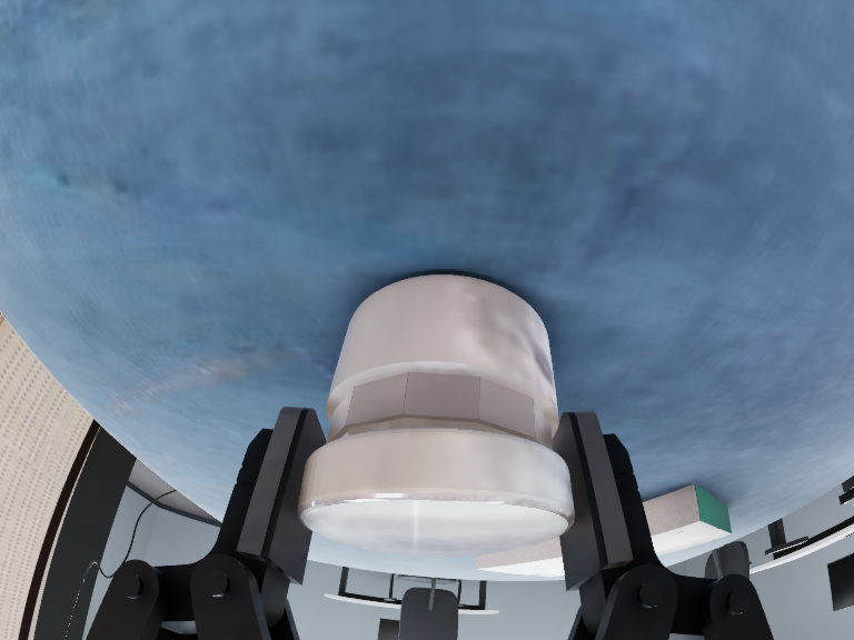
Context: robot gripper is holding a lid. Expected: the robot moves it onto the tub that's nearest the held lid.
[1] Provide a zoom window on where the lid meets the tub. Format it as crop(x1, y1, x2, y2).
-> crop(190, 190, 640, 640)
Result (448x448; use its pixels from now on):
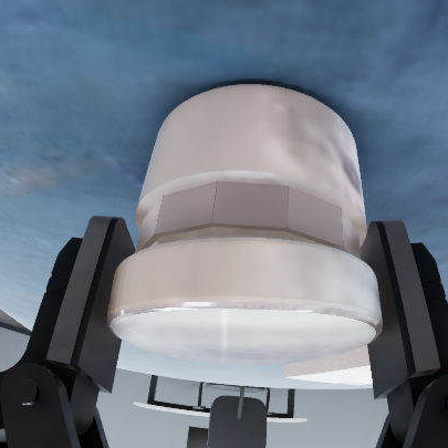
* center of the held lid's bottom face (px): (245, 292)
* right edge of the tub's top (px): (357, 281)
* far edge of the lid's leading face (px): (242, 324)
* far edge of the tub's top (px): (244, 308)
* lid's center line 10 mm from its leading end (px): (244, 334)
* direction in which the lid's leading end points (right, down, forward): [0.03, -0.74, 0.68]
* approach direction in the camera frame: [0.09, -0.74, 0.67]
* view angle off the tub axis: 69 degrees
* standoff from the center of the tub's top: 4.1 mm
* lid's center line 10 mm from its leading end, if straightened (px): (241, 334)
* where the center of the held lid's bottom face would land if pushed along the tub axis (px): (246, 275)

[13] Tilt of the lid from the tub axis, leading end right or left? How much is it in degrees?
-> left, 3 degrees

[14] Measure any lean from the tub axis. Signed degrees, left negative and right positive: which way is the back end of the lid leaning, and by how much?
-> +3°

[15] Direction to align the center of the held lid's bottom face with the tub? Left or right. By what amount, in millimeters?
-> right, 0.1 mm

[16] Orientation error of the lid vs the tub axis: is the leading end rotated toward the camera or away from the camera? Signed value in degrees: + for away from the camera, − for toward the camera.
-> 0
